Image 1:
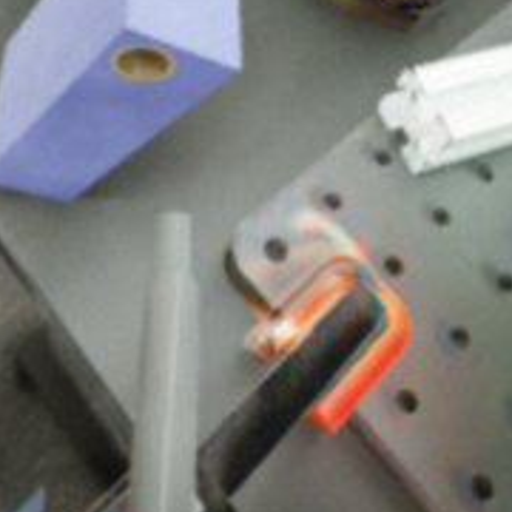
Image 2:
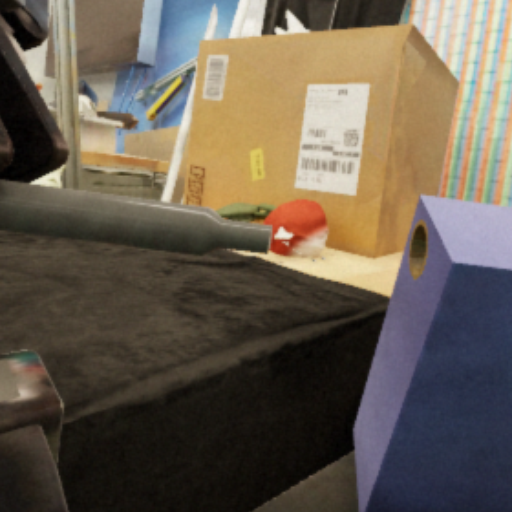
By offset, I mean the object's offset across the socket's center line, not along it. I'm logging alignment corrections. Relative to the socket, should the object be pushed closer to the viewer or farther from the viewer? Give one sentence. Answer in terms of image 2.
It should be pushed farther from the viewer.
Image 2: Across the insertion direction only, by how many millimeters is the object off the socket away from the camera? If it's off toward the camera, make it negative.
-8 mm
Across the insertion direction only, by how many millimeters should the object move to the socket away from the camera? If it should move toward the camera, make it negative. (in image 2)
+8 mm
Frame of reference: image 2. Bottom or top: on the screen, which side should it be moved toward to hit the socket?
top
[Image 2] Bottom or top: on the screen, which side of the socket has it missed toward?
bottom
